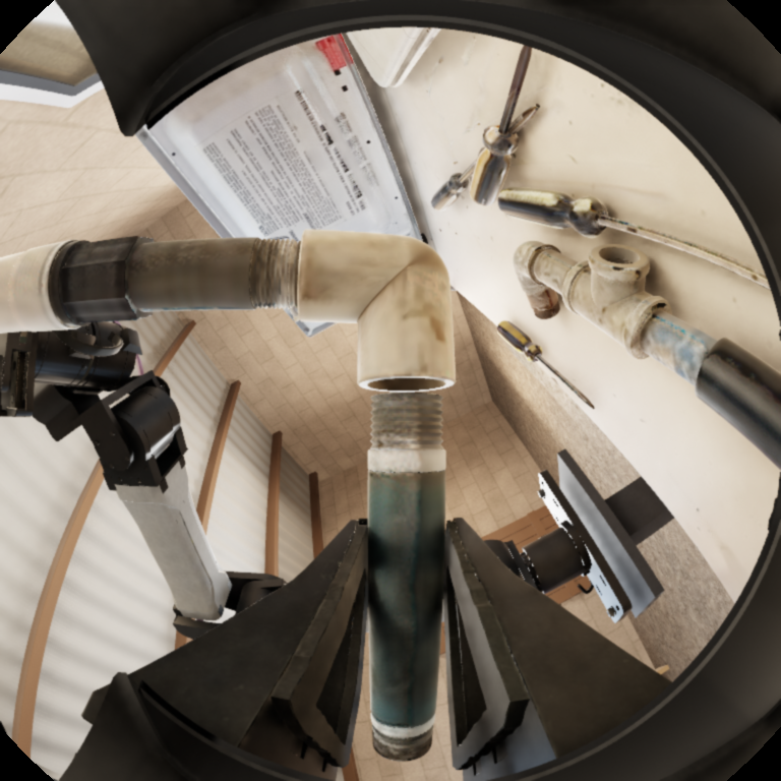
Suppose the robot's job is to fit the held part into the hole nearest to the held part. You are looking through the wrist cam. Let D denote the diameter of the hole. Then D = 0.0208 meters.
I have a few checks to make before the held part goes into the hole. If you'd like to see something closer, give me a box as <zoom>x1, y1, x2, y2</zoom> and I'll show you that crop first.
<zoom>220, 300, 550, 630</zoom>
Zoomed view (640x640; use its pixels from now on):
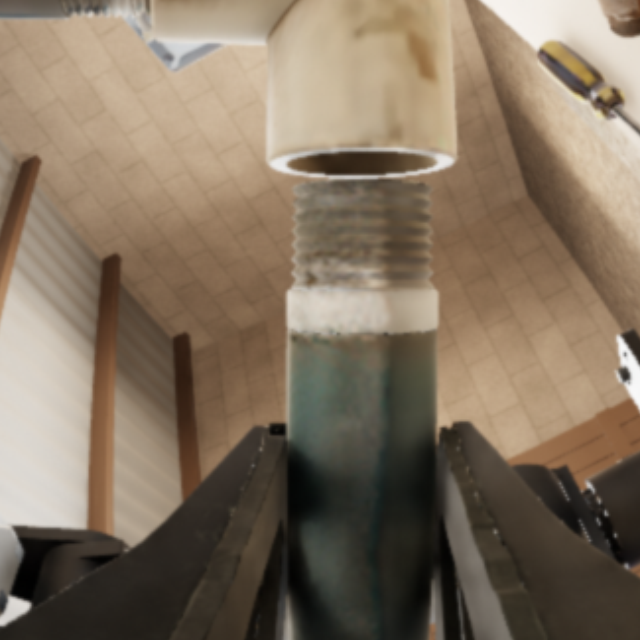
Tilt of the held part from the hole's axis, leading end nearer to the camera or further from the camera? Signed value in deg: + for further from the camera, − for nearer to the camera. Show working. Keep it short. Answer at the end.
If it were straight, the held part would be seen about 83° from end-on
It's seen about 82° from end-on
Its back end leans 83 - 82 = 1° nearer to the camera, so its leading end points further from the camera
=> 1
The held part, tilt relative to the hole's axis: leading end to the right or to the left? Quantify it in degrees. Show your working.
Leading end at (362, 188)
50 mm back along its center line: (360, 529)
If it were straight, that would be at (365, 529)
The difference has a component of 4.9 px to the left
At about 6.91 px/mm, that's 4.9 / 6.91 = 0.7 mm
Its back end leans asin(0.7 / 50) = 1° that way, so its leading end points to the right
=> 1 degree right
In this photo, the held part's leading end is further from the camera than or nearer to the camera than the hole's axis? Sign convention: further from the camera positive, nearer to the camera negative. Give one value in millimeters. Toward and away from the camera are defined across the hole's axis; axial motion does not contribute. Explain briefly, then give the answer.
Leading end at (362, 188), hole at (361, 164)
Gap along the axis ≈ 3.4 mm
Pushed straight in, it lands at (361, 164)
Its miss has a component of 0.3 px nearer to the camera
Scale that way ≈ 1.13 px/mm
Offset = 0.3 / 1.13 = 0.3 mm
=> -0.3
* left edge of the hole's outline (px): (288, 166)
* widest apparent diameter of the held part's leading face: 140 px
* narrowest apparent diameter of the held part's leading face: 19 px
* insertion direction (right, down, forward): [-0.01, -0.99, 0.15]
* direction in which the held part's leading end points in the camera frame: [0.00, -0.99, 0.15]
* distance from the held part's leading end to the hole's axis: 0.2 mm
